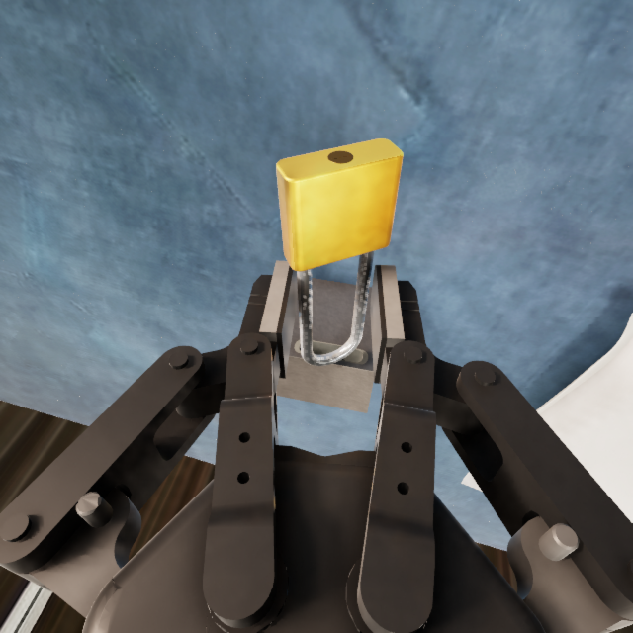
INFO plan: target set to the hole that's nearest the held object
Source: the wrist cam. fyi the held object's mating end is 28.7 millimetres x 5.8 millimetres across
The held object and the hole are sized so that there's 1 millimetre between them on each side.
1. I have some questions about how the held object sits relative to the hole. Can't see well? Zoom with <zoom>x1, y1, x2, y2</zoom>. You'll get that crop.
<zoom>180, 170, 480, 470</zoom>
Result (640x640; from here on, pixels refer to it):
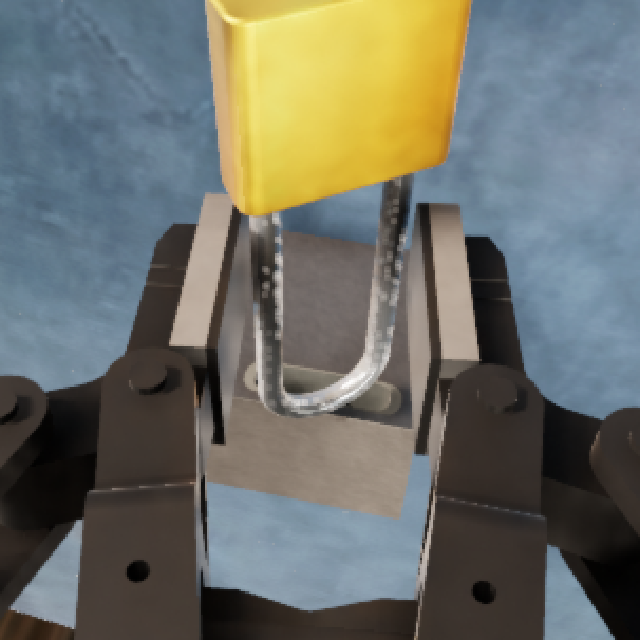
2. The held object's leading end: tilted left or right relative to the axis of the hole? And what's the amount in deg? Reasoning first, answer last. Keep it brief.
Leading end at (323, 408)
50 mm back along its center line: (327, 240)
If it were straight, that would be at (332, 237)
The difference has a component of 5.5 px left
At about 5.79 px/mm, that's 5.5 / 5.79 = 0.9 mm
Its tail end leans asin(0.9 / 50) = 1° that way, so its leading end points right
Answer: right, 1 degree
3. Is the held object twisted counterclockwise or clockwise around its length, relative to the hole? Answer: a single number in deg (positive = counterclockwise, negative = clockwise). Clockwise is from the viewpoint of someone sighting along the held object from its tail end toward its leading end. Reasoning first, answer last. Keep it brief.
Across its leading end, its midline runs from (296, 417) to (349, 399)
Matched to the hole, that would run from (295, 403) to (351, 413)
So it's rolled about 35° counterclockwise
Answer: 35
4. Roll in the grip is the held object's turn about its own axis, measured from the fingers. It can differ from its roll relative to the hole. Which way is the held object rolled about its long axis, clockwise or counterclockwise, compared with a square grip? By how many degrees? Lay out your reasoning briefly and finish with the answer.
Across its leading end, its midline runs from (296, 417) to (349, 399)
Square in the fingers, that would run from (294, 407) to (351, 410)
So it's rolled about 26° counterclockwise
Answer: counterclockwise, 26 degrees
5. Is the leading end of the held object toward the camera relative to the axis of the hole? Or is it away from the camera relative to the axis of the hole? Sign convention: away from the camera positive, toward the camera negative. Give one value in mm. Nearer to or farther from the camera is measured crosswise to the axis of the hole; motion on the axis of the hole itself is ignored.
-7.7
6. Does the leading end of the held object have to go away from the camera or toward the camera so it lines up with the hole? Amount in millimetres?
away, 7.7 mm
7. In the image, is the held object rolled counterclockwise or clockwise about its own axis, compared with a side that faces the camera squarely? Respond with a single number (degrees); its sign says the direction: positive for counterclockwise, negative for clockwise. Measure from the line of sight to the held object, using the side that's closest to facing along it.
25
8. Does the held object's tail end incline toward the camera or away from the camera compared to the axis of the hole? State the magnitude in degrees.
toward, 1 degree
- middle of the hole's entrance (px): (322, 386)
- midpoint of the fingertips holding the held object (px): (328, 264)
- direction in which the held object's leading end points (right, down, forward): [0.01, 0.66, 0.75]
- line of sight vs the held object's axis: 35 degrees
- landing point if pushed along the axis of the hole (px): (322, 414)
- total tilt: 1 degree
